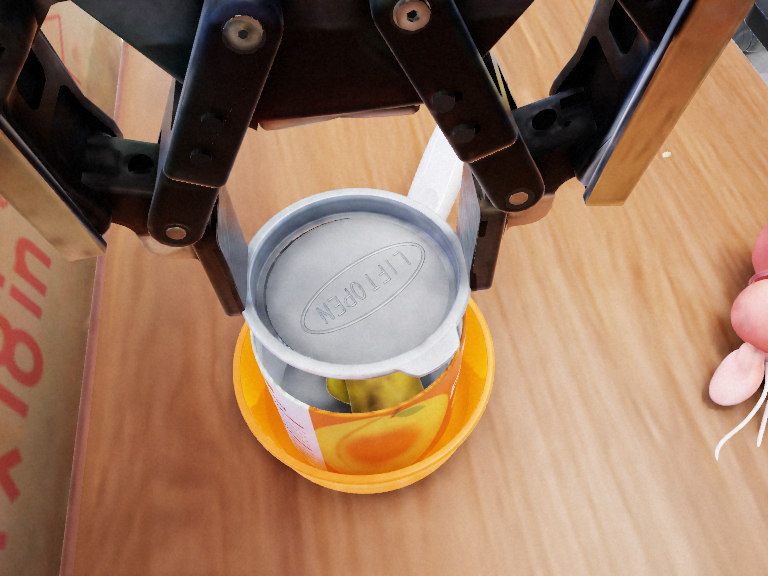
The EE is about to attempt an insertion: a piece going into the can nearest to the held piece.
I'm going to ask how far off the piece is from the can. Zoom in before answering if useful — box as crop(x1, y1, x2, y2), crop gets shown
crop(190, 160, 520, 490)
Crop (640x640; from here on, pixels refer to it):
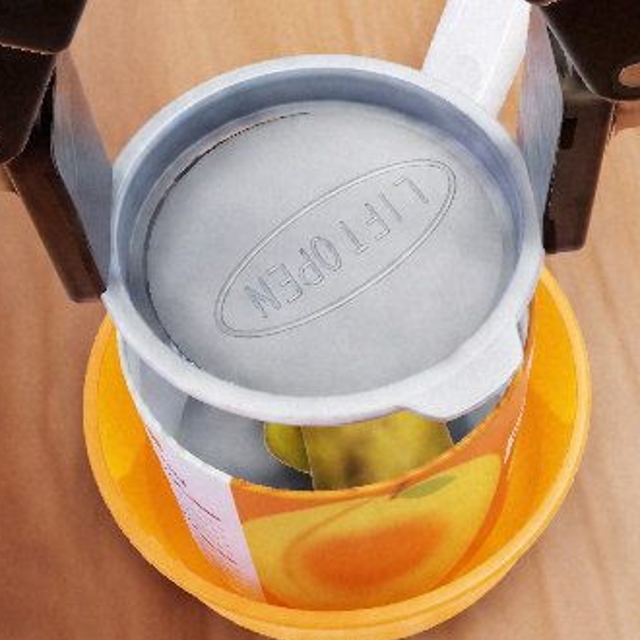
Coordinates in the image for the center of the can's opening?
(326, 304)
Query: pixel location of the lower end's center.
(323, 251)
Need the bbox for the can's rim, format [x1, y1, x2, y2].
[123, 147, 527, 490]
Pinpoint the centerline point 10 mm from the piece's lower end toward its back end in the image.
(318, 212)
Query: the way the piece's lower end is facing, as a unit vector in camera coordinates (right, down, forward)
[0.03, 0.57, 0.82]
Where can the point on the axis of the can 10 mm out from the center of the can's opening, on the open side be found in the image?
(321, 268)
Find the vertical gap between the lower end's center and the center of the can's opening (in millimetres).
5.0 mm
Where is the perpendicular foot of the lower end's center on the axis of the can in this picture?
(324, 287)
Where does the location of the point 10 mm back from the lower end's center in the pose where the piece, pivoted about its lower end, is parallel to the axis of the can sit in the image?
(319, 213)
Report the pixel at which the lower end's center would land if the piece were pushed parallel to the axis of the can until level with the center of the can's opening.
(325, 269)
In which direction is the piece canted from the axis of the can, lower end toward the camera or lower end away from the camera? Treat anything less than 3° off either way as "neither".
neither
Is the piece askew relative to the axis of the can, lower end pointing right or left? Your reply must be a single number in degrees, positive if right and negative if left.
0
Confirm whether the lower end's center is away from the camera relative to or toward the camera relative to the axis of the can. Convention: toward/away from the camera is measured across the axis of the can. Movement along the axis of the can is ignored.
Away
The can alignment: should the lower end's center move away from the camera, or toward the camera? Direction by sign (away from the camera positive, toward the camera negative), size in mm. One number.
-6.4
